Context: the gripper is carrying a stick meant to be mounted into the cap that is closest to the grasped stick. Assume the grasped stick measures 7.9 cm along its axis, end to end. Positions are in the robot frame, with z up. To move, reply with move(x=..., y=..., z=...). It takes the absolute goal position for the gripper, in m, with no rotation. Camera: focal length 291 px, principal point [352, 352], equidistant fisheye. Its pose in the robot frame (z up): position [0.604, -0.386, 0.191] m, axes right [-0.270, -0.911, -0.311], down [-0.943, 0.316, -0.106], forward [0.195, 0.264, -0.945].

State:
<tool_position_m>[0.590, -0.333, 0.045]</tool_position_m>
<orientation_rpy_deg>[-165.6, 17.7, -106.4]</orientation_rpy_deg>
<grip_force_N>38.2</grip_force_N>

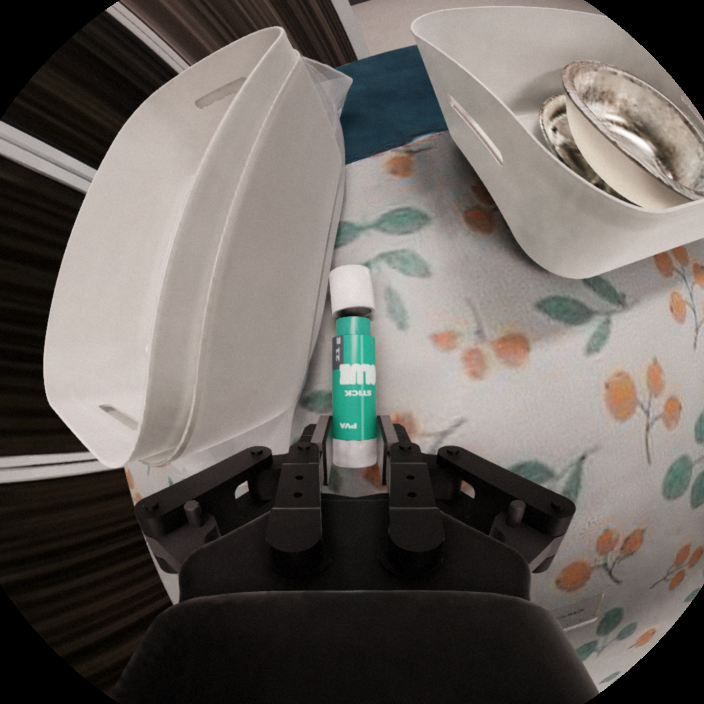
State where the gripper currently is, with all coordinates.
[0.590, -0.333, 0.045]
